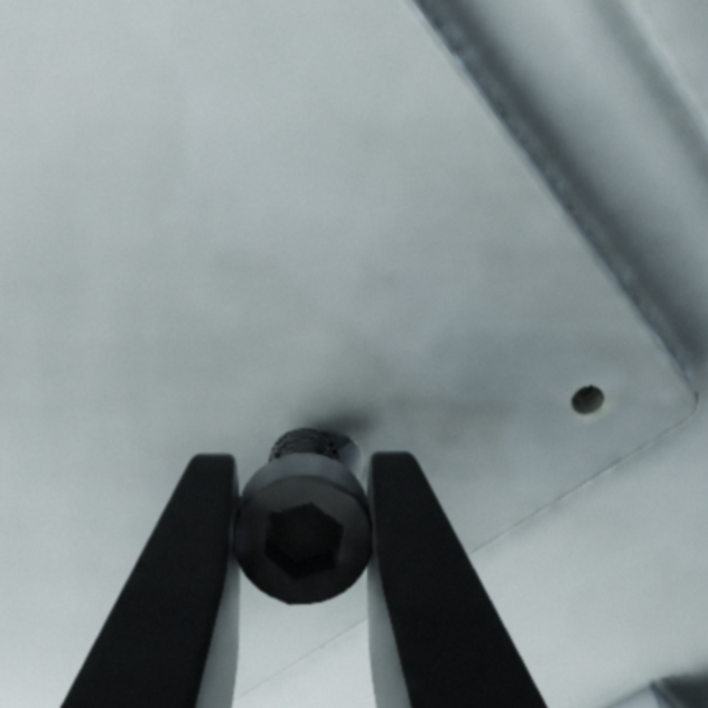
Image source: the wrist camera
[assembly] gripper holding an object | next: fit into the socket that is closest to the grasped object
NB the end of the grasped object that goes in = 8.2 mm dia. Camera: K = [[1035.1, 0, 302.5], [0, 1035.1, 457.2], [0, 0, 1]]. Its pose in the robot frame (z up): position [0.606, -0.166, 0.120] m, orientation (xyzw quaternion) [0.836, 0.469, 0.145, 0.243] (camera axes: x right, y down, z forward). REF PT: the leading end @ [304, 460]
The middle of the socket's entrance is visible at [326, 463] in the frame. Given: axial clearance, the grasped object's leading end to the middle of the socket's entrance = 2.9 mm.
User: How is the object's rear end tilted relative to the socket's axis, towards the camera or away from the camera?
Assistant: Towards

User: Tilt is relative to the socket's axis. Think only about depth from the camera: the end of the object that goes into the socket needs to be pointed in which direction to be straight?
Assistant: Toward the camera

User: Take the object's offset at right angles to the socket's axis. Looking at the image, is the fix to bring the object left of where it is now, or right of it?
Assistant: The fix is to bring it right.

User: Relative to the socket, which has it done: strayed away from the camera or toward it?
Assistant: toward

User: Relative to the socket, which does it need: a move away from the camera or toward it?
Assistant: away

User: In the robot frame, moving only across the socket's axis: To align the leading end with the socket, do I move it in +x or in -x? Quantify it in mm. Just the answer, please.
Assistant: +x, 3 mm

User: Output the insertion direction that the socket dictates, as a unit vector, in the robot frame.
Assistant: [0.00, 0.00, -1.00]

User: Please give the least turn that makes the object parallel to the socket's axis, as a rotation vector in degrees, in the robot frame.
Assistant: [8, 16, 0]

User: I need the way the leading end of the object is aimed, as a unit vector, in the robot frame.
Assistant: [0.27, -0.14, -0.95]

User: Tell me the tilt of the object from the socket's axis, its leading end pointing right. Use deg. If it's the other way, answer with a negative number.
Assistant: 0

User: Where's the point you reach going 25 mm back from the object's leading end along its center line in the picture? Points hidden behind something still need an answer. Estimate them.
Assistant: [303, 530]

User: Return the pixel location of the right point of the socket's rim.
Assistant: [363, 461]

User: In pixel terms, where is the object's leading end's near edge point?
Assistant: [302, 426]

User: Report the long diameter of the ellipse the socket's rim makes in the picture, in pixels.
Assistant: 73 px

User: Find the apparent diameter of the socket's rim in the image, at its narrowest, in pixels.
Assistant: 61 px

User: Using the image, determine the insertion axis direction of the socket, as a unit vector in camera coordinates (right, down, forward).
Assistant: [-0.01, -0.54, 0.84]

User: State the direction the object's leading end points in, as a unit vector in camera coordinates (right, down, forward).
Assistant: [0.00, -0.26, 0.97]

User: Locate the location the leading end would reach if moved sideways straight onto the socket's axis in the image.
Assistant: [327, 477]

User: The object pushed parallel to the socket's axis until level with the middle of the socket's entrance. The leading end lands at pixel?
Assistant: [303, 447]
